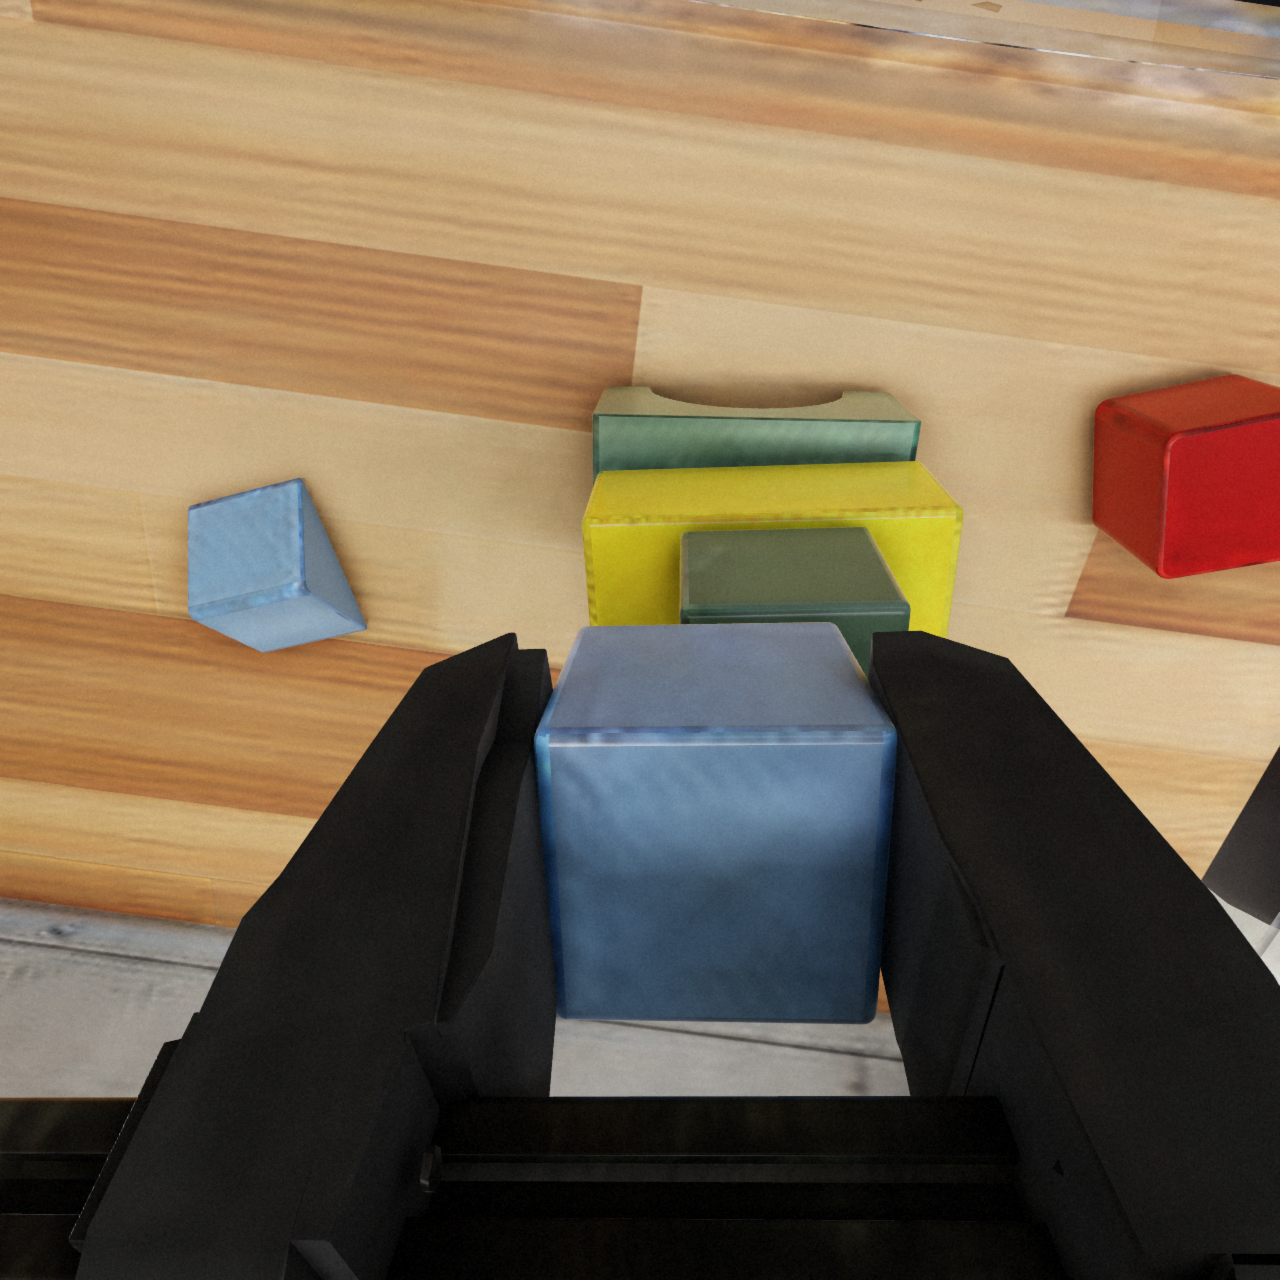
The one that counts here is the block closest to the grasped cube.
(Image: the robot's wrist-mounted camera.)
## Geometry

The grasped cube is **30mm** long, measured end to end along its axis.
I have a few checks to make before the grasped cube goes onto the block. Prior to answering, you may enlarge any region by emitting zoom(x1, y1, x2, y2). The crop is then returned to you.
zoom(370, 360, 1100, 1090)
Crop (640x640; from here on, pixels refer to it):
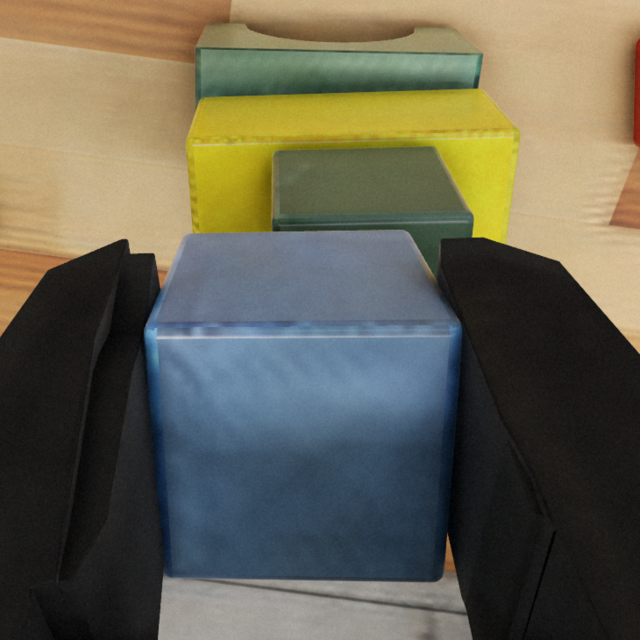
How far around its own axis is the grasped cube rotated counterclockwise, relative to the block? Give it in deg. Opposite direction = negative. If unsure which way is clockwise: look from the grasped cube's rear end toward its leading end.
-1
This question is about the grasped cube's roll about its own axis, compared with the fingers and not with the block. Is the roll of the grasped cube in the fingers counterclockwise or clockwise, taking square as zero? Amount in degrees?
clockwise, 2°
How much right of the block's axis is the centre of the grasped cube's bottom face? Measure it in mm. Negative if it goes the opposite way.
-10.9
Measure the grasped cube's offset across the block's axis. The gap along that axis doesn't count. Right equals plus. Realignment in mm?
10.9 mm
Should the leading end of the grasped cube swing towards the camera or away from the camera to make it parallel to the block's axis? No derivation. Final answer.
towards
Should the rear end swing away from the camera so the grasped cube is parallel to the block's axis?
yes
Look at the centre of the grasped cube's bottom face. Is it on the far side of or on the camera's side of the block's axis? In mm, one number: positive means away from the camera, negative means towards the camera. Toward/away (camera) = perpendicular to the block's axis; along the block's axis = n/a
-5.8
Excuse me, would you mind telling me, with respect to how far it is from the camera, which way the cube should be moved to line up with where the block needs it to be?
Farther from the camera
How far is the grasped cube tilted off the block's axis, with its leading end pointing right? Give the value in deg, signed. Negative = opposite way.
-1
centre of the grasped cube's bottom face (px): [295, 331]
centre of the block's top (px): [369, 303]
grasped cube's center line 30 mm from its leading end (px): [302, 462]
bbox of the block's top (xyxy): [270, 213, 477, 382]
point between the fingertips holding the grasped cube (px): [296, 323]
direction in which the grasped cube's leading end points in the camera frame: [0.05, -0.31, 0.95]
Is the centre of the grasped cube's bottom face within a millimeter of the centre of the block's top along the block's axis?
no
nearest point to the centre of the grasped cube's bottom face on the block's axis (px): [380, 358]
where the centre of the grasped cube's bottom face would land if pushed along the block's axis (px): [293, 279]
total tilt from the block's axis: 9°
